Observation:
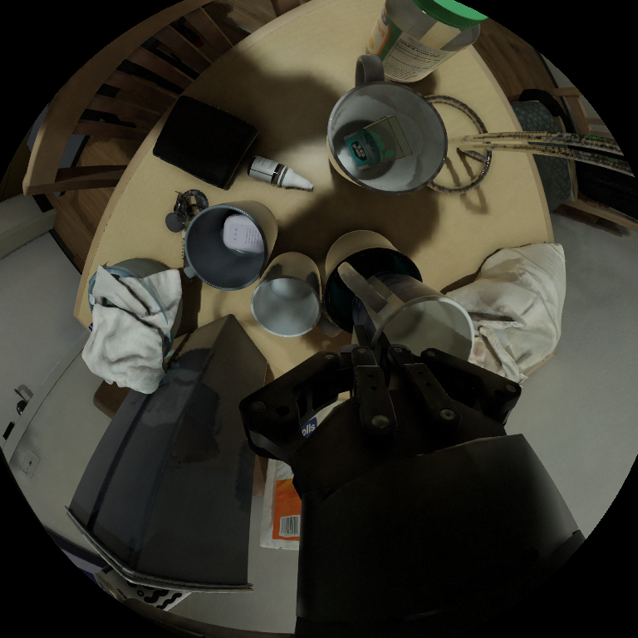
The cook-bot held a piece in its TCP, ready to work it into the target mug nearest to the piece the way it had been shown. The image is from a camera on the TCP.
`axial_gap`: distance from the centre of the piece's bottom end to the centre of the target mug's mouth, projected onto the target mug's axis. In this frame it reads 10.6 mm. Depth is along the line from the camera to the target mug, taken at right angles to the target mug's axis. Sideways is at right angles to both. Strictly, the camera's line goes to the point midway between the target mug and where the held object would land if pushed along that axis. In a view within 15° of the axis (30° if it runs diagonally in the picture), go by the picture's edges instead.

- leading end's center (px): x=389, y=308
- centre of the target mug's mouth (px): x=375, y=297
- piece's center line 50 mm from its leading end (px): x=405, y=327
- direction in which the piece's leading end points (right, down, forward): [0.00, -0.36, 0.93]
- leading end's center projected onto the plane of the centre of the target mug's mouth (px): x=386, y=302
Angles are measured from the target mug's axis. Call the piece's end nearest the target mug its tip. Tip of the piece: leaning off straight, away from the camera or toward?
Away
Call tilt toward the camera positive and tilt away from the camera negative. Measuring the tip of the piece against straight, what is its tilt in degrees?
-12°
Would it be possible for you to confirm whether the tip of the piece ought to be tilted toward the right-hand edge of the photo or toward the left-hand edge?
It ought to be tilted toward the right-hand edge.
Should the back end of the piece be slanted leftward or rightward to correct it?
It should be slanted leftward.
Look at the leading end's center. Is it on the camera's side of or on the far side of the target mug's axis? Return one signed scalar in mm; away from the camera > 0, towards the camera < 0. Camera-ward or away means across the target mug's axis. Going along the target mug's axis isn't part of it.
10.7
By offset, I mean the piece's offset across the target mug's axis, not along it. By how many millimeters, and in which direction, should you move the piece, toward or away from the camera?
10.7 mm toward the camera
